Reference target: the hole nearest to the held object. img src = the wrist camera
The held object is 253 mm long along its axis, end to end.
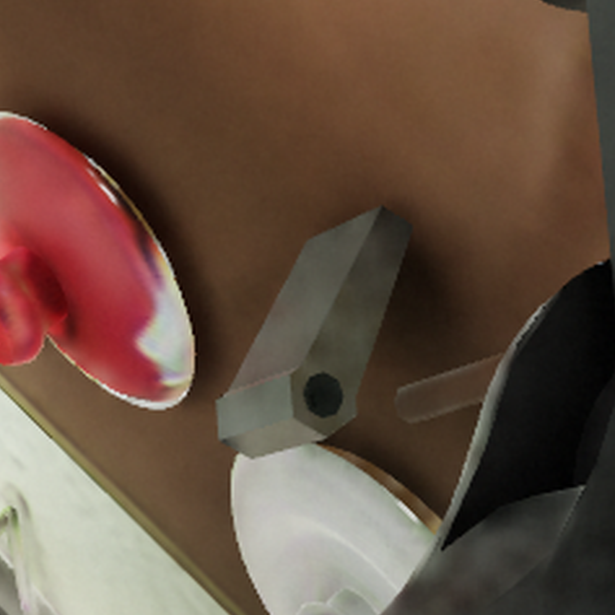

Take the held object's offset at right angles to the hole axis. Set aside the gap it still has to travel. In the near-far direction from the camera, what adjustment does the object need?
Move it nearer the camera.
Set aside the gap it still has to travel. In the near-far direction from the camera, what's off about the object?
It's too far from the camera.
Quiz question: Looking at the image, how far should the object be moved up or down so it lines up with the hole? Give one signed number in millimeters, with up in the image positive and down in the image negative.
+5.6 mm
